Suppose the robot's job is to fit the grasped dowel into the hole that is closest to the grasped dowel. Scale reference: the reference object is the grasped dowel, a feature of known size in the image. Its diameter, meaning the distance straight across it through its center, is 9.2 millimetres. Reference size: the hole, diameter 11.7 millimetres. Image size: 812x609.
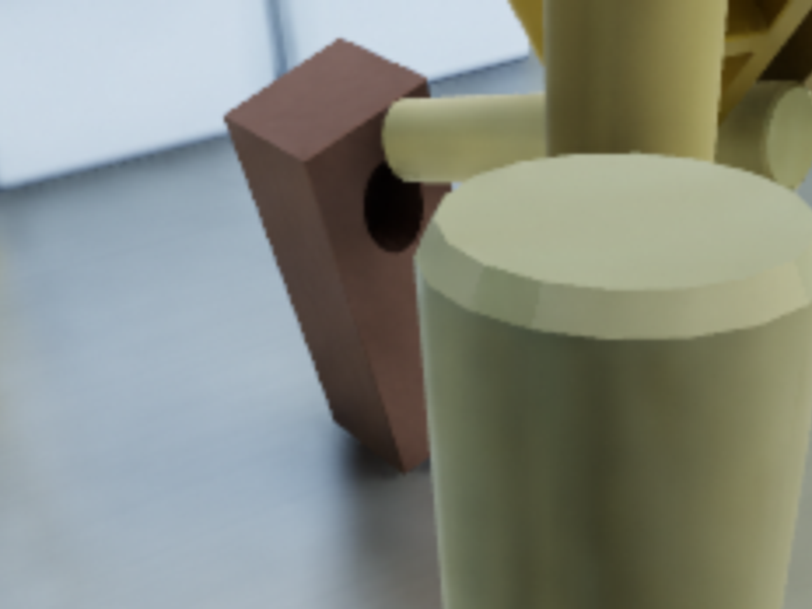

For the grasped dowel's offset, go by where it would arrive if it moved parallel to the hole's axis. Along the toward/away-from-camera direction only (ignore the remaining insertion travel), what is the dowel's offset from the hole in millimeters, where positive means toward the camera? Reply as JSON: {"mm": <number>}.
{"mm": 3}
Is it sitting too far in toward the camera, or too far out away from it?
Too far in toward the camera
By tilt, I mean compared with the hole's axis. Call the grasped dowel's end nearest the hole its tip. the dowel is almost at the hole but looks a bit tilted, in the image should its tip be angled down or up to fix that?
its tip should be angled up.
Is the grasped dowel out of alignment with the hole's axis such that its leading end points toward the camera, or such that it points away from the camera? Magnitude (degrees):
Away, 3°
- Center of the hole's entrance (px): [393, 207]
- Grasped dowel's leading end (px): [405, 141]
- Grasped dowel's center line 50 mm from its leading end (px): [587, 140]
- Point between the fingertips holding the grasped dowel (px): [640, 154]
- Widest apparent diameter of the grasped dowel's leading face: 83 px
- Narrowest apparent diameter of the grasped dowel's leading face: 48 px
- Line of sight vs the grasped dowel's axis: 30°
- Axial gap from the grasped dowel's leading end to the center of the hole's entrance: 5 mm
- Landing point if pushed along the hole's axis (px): [390, 133]
